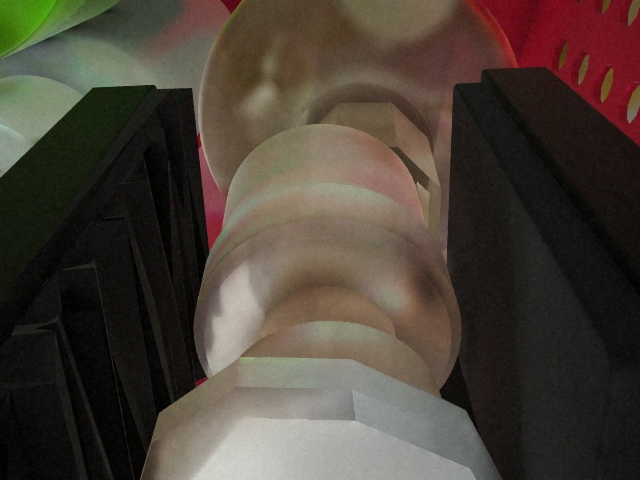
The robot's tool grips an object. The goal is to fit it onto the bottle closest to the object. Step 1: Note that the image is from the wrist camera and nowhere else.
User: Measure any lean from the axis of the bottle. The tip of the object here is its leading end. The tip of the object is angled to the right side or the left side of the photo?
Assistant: It is angled to the left side.
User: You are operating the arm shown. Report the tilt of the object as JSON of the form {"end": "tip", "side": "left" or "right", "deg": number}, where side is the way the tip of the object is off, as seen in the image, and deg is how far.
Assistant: {"end": "tip", "side": "left", "deg": 2}
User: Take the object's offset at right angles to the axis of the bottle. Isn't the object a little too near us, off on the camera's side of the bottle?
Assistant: Yes
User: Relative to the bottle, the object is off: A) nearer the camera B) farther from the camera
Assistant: A
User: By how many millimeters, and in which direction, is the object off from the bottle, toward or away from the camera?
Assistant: 1.5 mm toward the camera
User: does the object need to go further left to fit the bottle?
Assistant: no
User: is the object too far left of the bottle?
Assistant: yes
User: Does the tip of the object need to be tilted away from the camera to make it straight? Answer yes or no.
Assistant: yes
